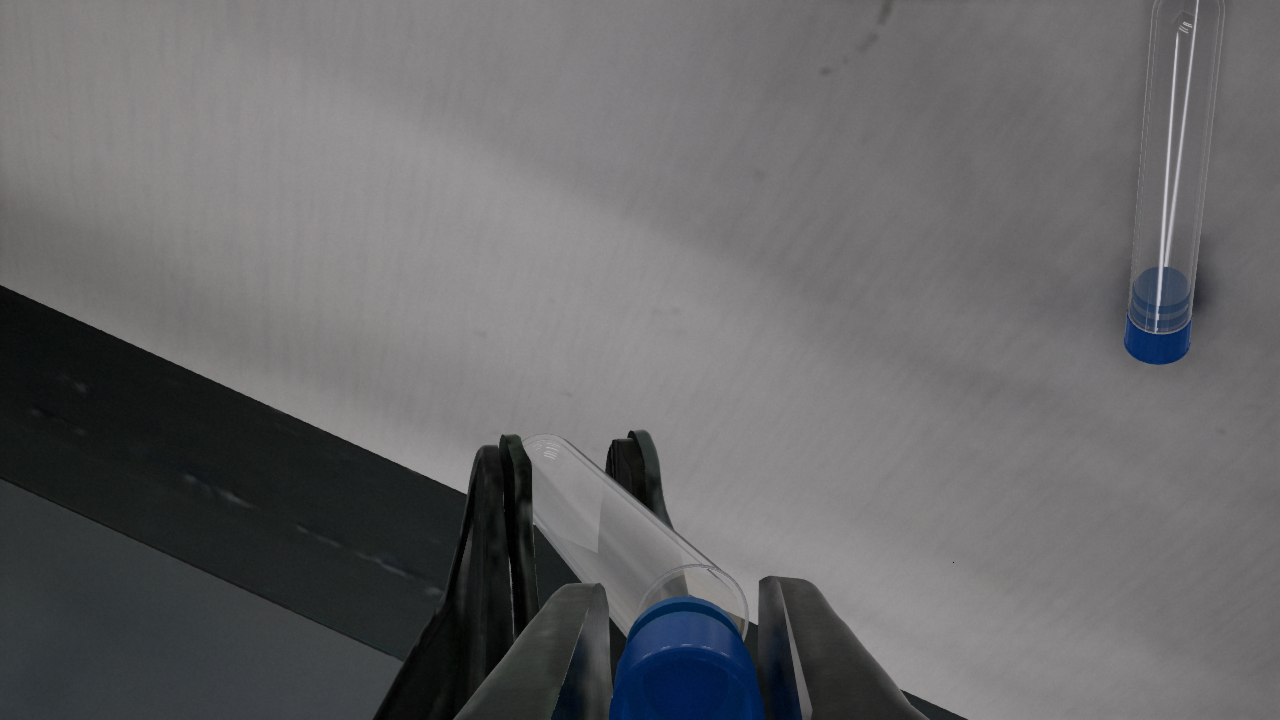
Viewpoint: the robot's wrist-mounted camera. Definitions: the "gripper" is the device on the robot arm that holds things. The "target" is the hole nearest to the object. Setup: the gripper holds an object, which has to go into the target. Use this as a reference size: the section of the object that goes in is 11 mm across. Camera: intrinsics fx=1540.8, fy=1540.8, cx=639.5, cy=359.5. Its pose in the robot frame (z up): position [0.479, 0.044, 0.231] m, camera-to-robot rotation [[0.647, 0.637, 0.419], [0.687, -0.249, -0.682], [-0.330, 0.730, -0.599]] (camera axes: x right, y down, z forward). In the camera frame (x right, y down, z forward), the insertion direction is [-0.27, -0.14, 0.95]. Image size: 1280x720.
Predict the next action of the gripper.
Swing the object's tail end 16° right and 2° up in the image, pivoting on its leading end. Shift the object 4 mm right and 1 mm down in the image. Then guide it straight in.
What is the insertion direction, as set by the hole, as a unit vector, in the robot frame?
[0.14, -0.80, -0.59]
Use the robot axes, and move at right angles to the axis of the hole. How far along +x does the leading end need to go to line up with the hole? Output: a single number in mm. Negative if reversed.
4
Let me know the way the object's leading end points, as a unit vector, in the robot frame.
[0.30, -0.61, -0.73]
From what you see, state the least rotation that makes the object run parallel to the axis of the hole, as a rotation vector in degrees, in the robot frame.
[-13, 5, -9]
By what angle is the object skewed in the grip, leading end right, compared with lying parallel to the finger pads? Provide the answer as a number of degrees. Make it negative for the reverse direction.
-1
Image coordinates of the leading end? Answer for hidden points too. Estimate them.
(684, 647)
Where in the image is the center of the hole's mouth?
(692, 623)
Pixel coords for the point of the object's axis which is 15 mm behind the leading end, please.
(686, 713)
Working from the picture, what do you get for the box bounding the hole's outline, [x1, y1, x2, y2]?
[637, 568, 745, 677]
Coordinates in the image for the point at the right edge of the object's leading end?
(743, 648)
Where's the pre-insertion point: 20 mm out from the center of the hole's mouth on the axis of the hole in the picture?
(760, 692)
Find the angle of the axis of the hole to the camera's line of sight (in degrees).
25°
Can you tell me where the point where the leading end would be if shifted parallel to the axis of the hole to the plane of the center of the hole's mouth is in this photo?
(653, 613)
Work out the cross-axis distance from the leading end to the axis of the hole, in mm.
4 mm
